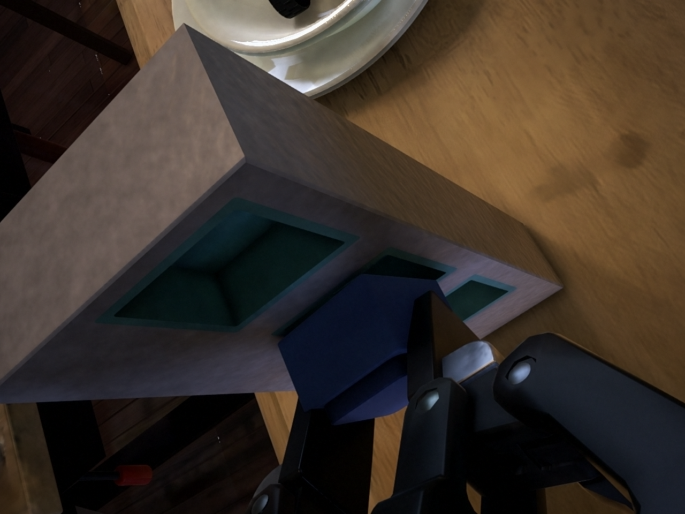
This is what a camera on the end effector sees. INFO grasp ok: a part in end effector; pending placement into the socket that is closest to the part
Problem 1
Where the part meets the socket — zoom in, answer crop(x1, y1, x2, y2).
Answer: crop(200, 170, 520, 490)
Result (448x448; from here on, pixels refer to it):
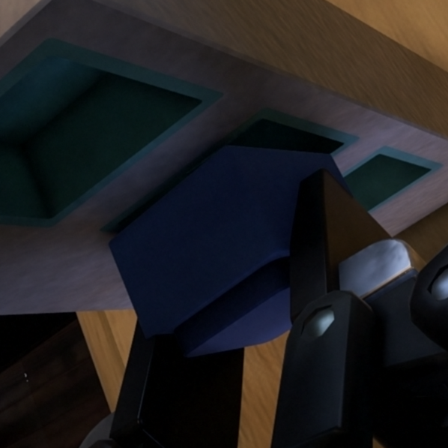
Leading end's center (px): (221, 196)
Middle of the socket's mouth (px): (235, 182)
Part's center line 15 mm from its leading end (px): (256, 270)
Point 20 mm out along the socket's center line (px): (285, 280)
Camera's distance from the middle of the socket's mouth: 16.6 cm
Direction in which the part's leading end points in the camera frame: [-0.39, -0.82, 0.41]
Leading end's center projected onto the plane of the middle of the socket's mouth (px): (218, 190)
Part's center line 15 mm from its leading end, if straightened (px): (257, 270)
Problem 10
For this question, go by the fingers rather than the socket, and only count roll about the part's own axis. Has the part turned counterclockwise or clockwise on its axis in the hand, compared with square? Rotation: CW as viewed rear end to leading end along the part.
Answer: Counterclockwise
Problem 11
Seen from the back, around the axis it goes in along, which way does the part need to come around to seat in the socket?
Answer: Clockwise
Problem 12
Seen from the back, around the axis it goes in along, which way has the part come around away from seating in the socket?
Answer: Counterclockwise
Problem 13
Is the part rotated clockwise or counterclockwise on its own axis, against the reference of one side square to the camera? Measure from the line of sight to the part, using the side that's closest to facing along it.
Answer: Counterclockwise
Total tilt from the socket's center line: 1 degree
